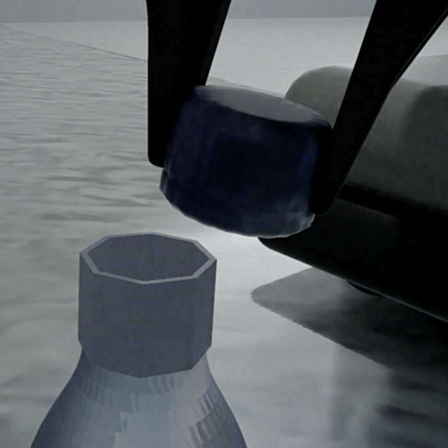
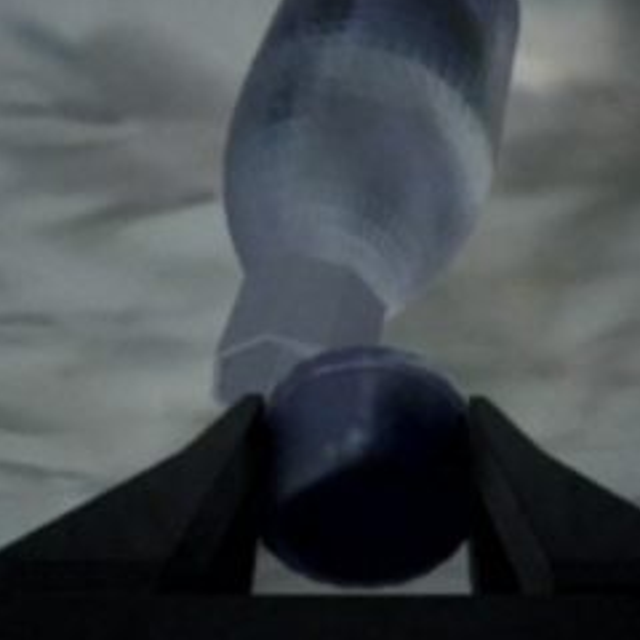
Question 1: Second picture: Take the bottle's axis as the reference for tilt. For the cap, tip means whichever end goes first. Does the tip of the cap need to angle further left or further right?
Further right
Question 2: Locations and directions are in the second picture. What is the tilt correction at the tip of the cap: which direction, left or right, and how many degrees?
Right, 9°
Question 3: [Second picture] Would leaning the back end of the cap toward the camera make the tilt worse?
Yes
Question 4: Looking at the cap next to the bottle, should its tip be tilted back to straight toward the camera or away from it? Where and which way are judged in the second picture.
Its tip should be tilted back toward the camera.
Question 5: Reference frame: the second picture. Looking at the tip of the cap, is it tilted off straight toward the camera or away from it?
Away
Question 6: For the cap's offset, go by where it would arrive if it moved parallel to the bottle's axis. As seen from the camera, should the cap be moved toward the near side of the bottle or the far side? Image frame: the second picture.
far
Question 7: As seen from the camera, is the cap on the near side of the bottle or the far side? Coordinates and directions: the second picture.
near
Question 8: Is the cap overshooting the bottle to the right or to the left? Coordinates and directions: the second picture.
right
